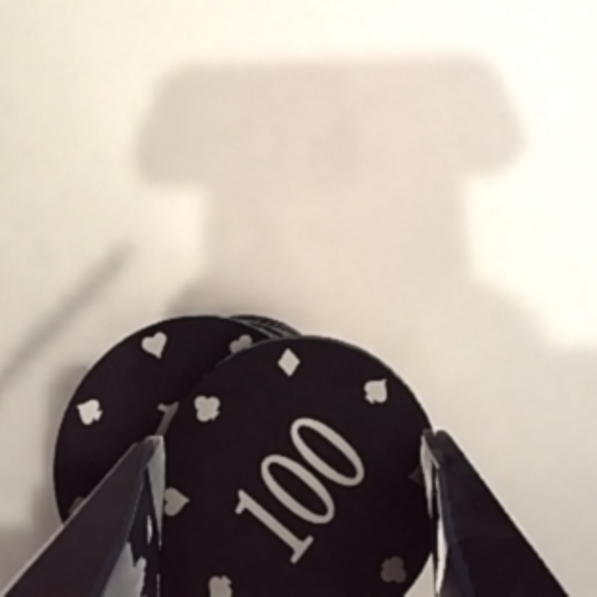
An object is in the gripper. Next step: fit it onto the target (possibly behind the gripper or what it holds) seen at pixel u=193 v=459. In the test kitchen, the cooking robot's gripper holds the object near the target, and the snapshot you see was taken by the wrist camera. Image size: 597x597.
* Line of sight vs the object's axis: 20°
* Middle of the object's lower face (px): (300, 479)

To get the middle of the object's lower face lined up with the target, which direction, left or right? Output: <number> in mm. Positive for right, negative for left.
-15.0

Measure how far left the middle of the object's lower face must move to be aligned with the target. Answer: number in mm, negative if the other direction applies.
15.0
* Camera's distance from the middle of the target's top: 11.6 cm
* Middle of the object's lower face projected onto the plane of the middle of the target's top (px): (301, 475)
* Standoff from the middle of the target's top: 2.0 mm
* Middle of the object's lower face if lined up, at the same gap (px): (190, 463)

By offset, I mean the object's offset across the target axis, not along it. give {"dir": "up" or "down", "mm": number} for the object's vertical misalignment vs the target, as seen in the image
{"dir": "down", "mm": 2.2}

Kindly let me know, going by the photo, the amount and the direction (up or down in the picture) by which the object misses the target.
Down, 2.2 mm

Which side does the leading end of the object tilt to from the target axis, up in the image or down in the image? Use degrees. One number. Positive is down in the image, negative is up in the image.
-5

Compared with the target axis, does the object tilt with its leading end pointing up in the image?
Yes
